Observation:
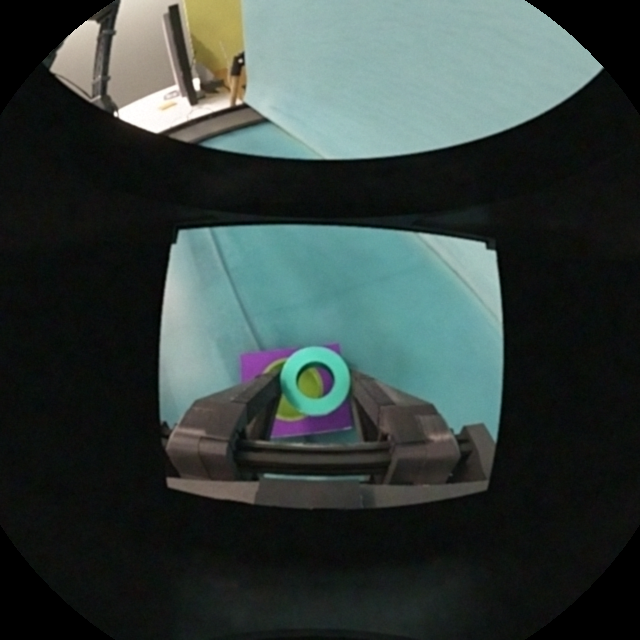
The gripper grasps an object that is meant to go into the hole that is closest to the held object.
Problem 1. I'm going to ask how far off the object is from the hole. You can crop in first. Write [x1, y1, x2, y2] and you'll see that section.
[230, 300, 420, 490]
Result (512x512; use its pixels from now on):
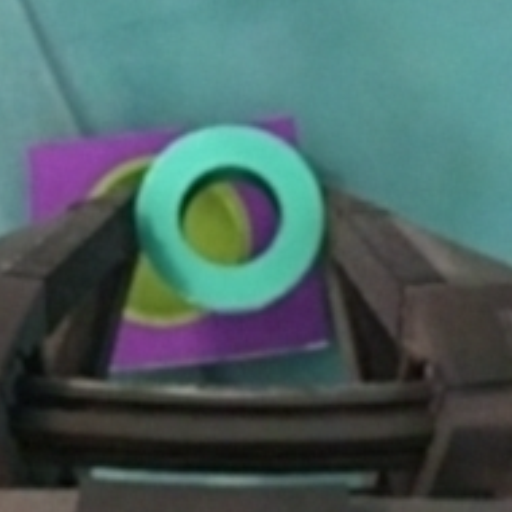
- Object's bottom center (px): [230, 228]
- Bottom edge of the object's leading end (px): [230, 312]
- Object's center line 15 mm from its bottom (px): [230, 218]
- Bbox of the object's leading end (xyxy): [146, 146, 315, 312]
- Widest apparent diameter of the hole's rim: 155 px
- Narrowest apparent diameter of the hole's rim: 150 px
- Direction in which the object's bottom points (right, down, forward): [-0.01, 0.39, 0.92]

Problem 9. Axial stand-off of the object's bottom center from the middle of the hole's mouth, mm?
Can't tell exactly when looking along the axis: roughly 10 to 31 mm. A look from the side would settle it.
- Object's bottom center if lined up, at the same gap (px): [154, 221]
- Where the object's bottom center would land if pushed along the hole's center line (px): [231, 243]

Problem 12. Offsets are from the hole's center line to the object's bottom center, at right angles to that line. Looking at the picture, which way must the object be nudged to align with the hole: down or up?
Up

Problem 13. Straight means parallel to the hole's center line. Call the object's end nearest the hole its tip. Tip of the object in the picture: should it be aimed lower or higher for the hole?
lower

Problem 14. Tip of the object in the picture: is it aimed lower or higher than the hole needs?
higher
